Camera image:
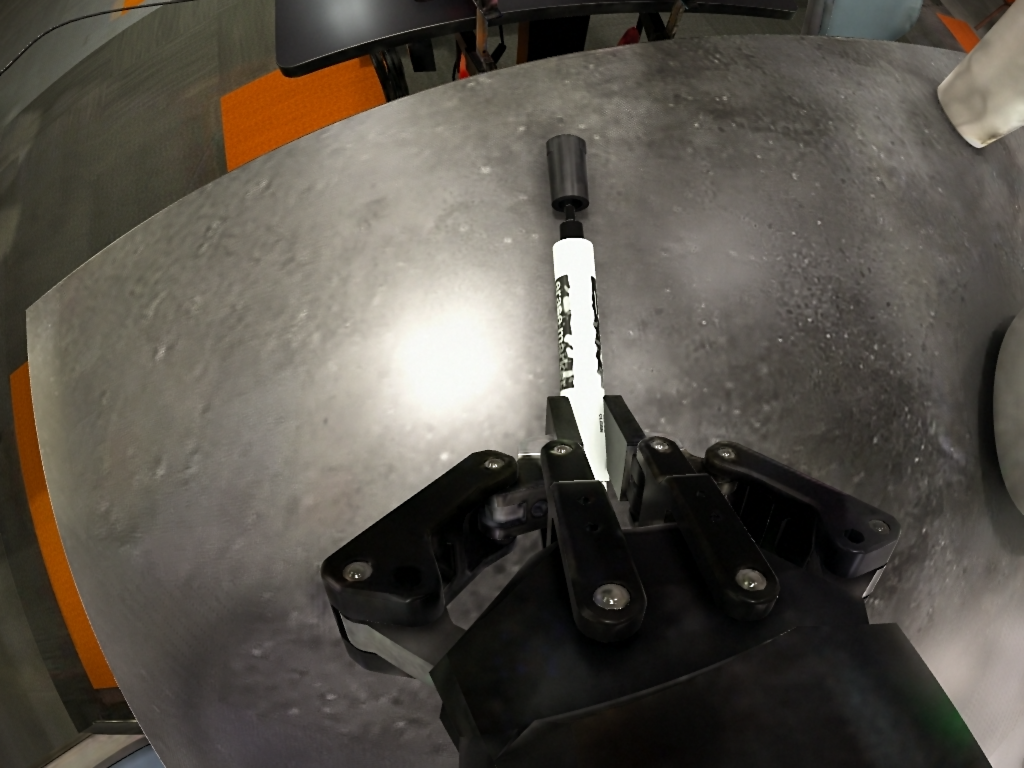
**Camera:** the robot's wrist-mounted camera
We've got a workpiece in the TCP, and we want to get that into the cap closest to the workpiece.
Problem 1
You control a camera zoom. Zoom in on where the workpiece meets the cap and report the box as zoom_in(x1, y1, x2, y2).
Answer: zoom_in(480, 160, 610, 290)
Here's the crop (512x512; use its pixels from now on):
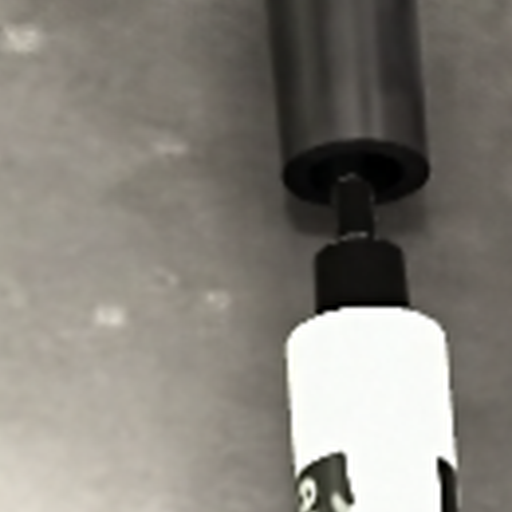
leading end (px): (351, 172)
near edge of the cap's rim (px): (354, 151)
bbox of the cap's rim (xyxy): [307, 151, 404, 196]
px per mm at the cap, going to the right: 9.2
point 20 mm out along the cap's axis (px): (368, 341)
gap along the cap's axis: 3 mm
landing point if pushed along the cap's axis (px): (349, 152)
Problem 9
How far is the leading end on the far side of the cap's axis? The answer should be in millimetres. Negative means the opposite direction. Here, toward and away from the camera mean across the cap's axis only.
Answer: -5
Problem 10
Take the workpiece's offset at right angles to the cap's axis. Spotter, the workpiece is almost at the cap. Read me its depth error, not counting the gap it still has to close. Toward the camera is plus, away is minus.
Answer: +5 mm
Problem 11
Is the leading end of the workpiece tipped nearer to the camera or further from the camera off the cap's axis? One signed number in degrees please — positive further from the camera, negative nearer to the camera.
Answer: 5
